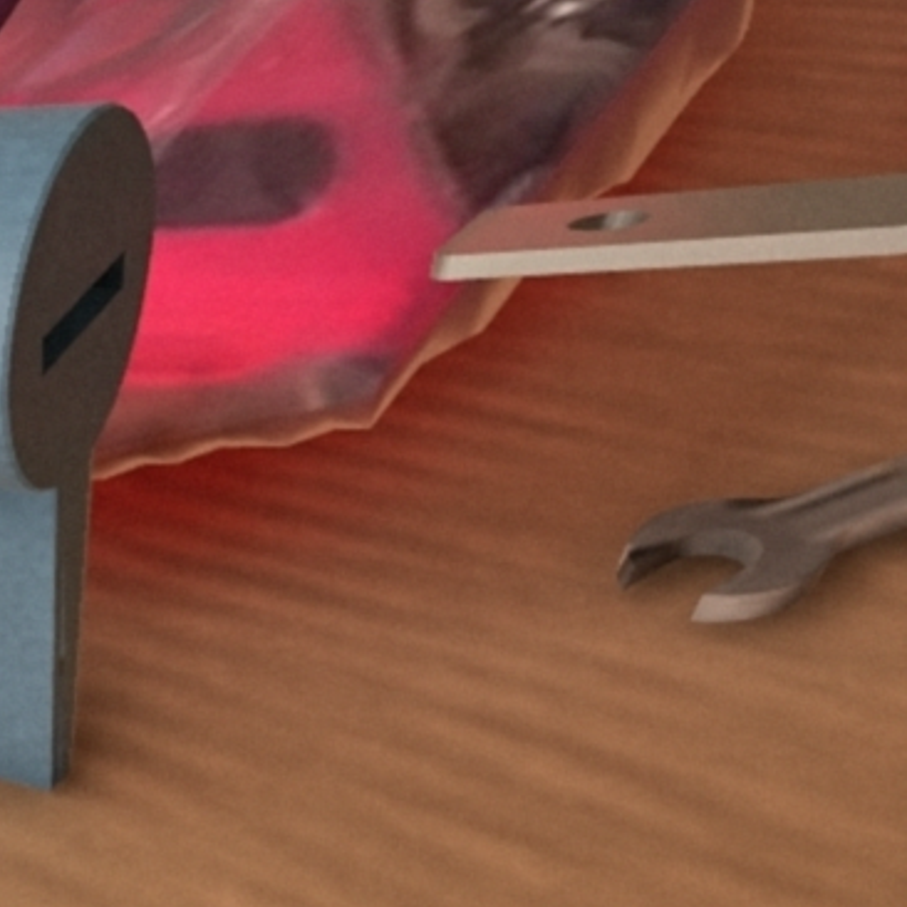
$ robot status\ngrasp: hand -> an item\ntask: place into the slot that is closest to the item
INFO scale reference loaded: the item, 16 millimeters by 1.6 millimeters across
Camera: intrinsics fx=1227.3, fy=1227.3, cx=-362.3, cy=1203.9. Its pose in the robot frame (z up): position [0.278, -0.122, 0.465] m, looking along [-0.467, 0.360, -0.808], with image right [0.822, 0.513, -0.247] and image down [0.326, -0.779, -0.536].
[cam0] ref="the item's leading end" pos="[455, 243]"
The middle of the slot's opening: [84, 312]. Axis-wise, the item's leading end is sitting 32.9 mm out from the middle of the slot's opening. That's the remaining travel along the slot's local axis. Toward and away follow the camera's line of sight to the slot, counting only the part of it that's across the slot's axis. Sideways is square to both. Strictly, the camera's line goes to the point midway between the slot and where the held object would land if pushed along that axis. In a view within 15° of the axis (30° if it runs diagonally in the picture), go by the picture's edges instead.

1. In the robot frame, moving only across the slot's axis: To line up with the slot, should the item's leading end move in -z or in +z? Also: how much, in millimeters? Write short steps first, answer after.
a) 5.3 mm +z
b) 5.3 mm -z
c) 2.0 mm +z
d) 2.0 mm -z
Move down in the image ≈ 5.8 mm, along [-0.04, -0.41, -0.91]
Move away from the camera ≈ 0.0 mm, along [0.09, 0.91, -0.41]
z: 5.8 × -0.91 + 0.0 × -0.41 = -5.3 mm
Answer: b

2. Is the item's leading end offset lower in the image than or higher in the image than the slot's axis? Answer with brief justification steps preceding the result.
Leading end at [455, 243], slot at [84, 312]
Gap along the axis ≈ 32.9 mm
Pushed straight in, it lands at [97, 241]
Its miss has a component of 72.6 px up in the image
Scale that way ≈ 12.42 px/mm
Offset = 72.6 / 12.42 = 5.8 mm
Answer: Higher

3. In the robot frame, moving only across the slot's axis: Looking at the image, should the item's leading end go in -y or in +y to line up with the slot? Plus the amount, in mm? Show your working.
Move down in the image ≈ 5.8 mm, along [-0.04, -0.41, -0.91]
Move away from the camera ≈ 0.0 mm, along [0.09, 0.91, -0.41]
y: 5.8 × -0.41 + 0.0 × 0.91 = -2.4 mm
Answer: -y, 2.4 mm

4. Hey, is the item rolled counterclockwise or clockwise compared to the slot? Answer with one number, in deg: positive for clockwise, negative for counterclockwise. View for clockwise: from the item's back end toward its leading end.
11

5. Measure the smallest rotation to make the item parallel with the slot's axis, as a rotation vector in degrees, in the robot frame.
[0, 4, -1]

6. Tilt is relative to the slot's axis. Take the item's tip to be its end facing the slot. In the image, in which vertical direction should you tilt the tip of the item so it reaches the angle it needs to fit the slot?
Up

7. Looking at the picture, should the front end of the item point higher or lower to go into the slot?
higher

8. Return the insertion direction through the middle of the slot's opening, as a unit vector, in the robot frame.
[-1.00, 0.10, 0.00]
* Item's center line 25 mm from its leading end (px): [822, 217]
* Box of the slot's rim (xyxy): [41, 248, 125, 377]
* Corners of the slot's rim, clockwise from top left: [125, 248], [123, 287], [41, 377], [42, 338]
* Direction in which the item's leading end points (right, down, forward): [-0.76, -0.35, 0.55]
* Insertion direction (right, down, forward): [-0.77, -0.40, 0.50]
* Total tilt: 4°
